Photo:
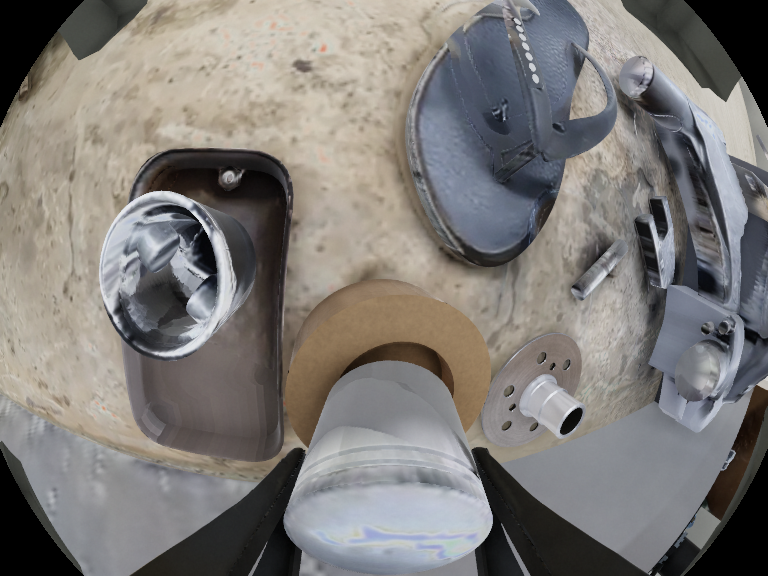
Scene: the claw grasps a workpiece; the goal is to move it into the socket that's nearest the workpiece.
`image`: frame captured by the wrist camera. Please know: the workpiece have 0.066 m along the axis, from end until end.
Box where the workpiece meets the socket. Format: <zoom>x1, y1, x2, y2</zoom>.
<zoom>160, 196, 540, 576</zoom>
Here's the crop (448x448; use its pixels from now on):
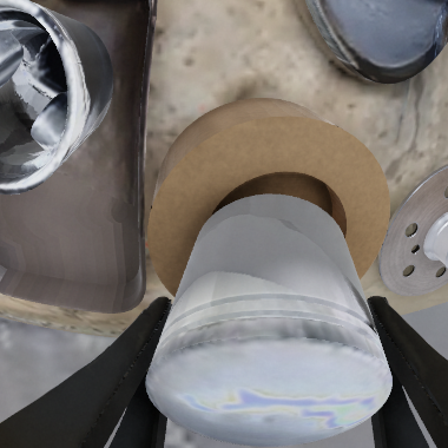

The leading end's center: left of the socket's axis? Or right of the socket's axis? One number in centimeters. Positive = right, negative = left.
-0.58

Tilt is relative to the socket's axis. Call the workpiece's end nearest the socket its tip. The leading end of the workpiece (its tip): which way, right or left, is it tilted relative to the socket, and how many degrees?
Right, 12°

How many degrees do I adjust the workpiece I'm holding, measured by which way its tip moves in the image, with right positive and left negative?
-12°

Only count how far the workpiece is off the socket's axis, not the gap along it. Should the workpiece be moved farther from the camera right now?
No

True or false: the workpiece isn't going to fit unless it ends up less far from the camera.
True
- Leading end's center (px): (270, 262)
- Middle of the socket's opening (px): (278, 241)
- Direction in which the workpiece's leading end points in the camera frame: [0.01, -0.21, 0.98]
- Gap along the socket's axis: 0.85 cm
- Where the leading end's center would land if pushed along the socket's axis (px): (265, 250)
